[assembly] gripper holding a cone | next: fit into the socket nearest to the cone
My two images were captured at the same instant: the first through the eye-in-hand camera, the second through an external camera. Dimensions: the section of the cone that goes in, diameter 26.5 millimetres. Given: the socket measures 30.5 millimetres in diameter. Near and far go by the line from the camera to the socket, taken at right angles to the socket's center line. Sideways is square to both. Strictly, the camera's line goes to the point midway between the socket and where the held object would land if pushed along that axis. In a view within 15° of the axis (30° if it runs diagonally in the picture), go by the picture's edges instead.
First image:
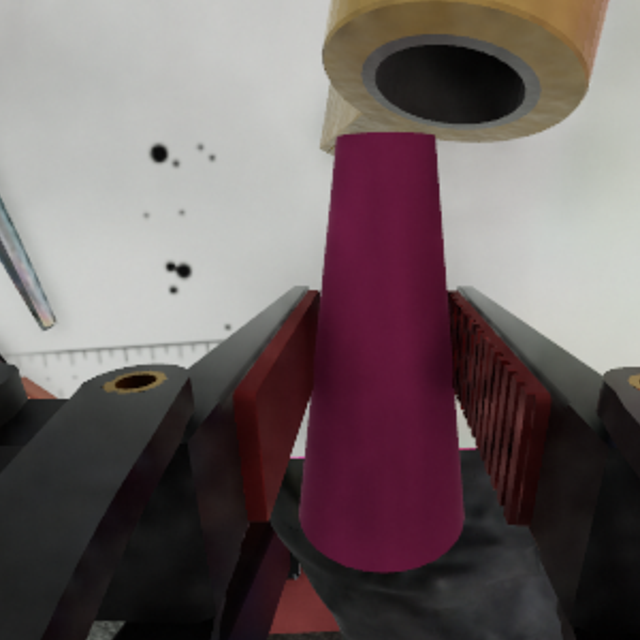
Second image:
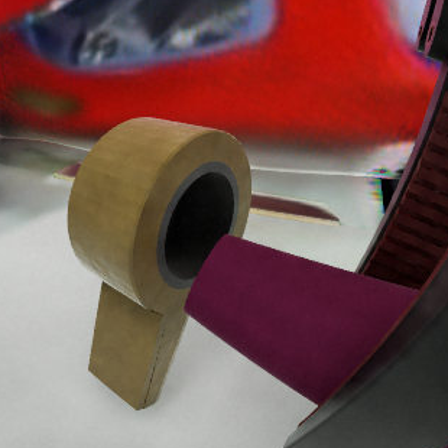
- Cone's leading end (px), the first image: (385, 136)
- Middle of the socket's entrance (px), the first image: (448, 90)
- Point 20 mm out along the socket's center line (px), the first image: (428, 191)
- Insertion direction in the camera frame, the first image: [0.18, -0.97, -0.14]
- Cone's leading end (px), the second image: (206, 273)
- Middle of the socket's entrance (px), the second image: (203, 227)
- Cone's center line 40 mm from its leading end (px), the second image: (354, 344)
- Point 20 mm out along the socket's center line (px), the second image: (269, 252)
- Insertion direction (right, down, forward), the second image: [-0.74, -0.22, 0.64]
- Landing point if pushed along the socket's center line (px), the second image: (177, 259)
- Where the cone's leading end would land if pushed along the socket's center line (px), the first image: (393, 90)
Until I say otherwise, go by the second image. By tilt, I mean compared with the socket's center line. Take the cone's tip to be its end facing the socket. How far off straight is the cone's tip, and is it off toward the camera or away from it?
18°, toward the camera
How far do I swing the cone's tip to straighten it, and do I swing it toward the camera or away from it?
18°, away from the camera
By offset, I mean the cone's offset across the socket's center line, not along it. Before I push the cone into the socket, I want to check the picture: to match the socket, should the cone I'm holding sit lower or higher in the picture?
higher
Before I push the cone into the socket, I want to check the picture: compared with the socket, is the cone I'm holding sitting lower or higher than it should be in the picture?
lower
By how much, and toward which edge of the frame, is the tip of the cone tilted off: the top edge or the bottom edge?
4° toward the top edge
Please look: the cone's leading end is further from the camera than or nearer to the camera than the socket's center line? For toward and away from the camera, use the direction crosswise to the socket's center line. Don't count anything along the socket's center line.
Nearer
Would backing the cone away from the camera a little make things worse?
No
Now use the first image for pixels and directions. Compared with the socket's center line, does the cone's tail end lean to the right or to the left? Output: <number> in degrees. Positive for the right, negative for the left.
10
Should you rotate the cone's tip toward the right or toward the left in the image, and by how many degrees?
Toward the right, 10°
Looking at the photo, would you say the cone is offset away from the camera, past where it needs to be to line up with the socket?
Yes
